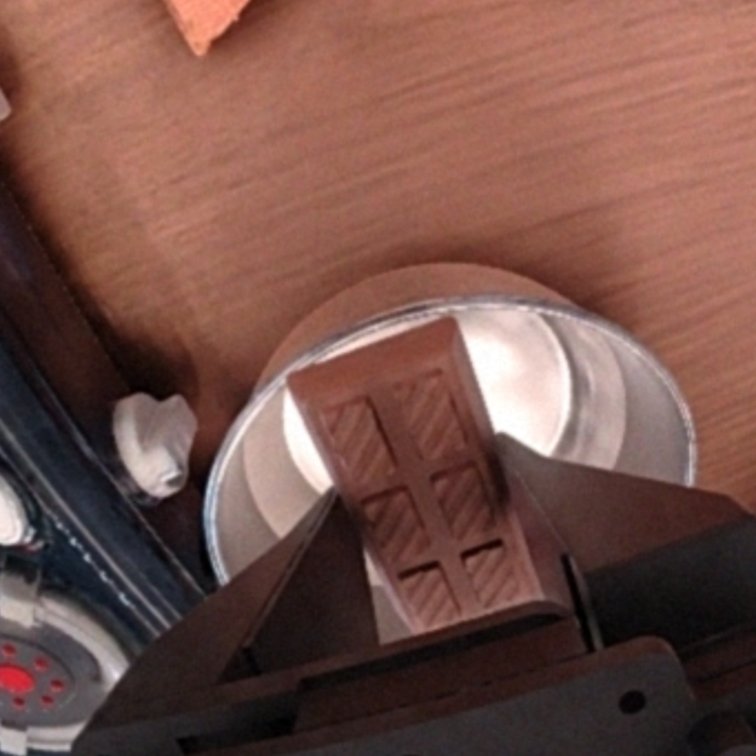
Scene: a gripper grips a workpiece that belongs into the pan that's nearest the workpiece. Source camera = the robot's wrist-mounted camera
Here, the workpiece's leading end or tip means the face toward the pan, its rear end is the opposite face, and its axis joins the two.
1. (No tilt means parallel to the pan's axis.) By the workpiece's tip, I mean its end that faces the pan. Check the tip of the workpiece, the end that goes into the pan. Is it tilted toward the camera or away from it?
Away from it
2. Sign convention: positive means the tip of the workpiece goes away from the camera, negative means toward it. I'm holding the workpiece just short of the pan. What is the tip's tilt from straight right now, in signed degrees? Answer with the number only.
6
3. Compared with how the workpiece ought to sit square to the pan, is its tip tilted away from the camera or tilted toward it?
Away from the camera
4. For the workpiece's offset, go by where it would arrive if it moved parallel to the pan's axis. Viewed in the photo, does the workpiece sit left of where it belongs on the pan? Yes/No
Yes
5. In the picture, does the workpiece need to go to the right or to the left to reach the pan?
It needs to go to the right.
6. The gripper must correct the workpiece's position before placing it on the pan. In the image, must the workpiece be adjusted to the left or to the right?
To the right
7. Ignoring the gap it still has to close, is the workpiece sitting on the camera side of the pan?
Yes
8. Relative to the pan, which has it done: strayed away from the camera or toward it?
toward
